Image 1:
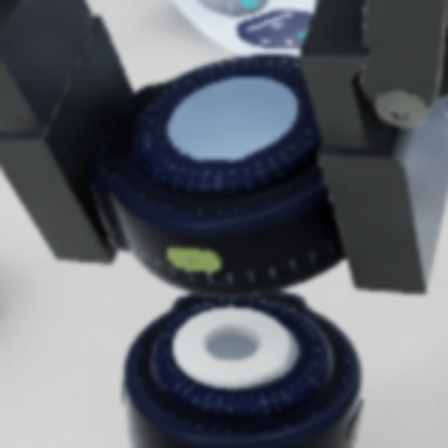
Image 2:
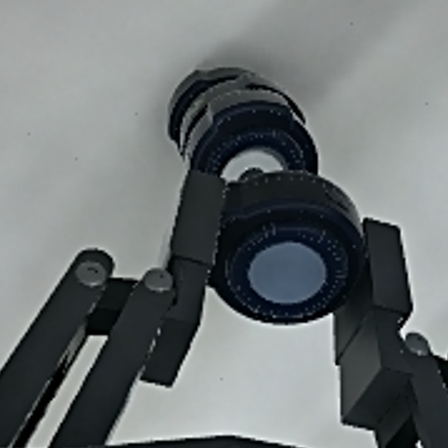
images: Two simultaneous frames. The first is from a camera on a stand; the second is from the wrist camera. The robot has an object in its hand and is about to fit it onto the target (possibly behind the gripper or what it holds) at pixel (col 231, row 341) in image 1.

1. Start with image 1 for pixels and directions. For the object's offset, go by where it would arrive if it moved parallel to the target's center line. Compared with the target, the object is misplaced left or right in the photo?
Right

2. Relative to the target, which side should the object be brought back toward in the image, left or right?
Left

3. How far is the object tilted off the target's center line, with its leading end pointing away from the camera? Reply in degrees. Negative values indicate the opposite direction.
9

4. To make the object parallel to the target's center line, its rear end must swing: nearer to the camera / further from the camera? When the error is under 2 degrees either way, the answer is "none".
Further

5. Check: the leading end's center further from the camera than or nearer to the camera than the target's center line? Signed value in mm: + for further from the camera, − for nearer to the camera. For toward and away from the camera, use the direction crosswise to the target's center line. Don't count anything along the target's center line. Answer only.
-1

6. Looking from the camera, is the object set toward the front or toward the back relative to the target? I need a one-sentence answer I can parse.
It is set toward the front.

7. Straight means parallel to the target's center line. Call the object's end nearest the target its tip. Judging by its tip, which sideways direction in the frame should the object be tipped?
Left

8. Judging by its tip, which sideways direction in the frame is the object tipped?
Right
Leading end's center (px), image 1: (246, 203)
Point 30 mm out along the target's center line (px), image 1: (227, 120)
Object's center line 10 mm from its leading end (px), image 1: (228, 132)
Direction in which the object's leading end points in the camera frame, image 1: [0.25, 0.75, 0.62]
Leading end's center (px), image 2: (281, 231)
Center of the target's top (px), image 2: (253, 182)
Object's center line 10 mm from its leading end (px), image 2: (282, 265)
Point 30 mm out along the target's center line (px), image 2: (281, 251)
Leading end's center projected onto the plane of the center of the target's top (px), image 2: (262, 187)
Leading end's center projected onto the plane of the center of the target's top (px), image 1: (247, 348)
